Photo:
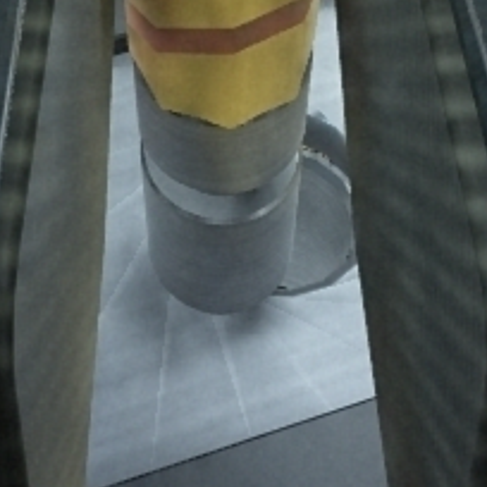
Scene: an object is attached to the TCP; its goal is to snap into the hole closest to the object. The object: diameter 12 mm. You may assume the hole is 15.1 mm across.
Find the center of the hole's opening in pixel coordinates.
(278, 199)

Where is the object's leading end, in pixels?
(220, 255)

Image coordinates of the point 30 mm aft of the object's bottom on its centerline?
(221, 79)

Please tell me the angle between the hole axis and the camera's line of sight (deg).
25 degrees

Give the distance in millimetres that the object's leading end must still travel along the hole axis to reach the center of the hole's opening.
2 mm

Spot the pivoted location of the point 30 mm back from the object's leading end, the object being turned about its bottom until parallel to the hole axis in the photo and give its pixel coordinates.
(216, 77)

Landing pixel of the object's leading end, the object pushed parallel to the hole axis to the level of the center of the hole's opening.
(220, 263)

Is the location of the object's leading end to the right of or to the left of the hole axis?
Left

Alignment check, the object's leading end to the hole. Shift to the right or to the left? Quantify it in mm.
Right, 5 mm

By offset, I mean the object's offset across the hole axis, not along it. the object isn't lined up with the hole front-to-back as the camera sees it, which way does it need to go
back, away from the camera

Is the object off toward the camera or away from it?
toward
